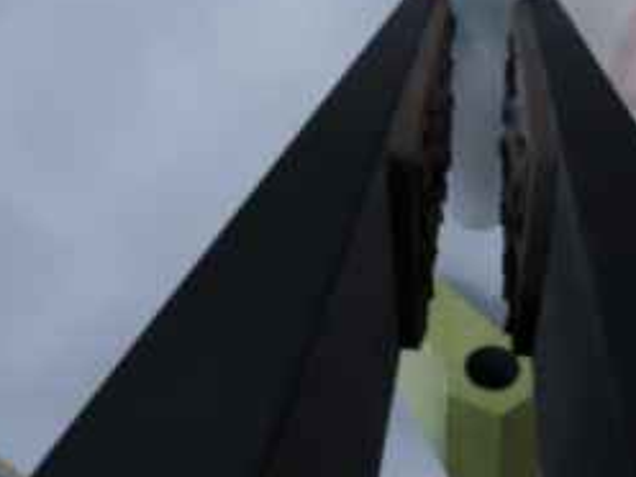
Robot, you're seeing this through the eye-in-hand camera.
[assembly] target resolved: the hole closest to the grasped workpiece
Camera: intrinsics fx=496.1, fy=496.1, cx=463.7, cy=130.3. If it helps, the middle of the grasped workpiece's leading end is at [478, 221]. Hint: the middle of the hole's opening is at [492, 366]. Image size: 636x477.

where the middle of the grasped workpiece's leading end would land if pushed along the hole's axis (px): [476, 366]
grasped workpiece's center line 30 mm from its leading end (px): [482, 59]

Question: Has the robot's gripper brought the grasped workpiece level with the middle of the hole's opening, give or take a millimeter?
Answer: no

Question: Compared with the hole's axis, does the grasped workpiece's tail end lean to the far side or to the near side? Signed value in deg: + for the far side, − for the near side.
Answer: -2

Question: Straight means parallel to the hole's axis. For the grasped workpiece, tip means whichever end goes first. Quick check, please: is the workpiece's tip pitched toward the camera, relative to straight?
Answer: No

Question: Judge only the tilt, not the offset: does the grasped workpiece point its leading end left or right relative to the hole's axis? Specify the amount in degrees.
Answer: 0 degrees
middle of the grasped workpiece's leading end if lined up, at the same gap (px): [496, 221]
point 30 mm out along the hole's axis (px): [495, 243]
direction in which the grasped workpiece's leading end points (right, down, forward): [-0.01, 0.92, 0.39]
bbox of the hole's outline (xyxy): [466, 346, 518, 389]
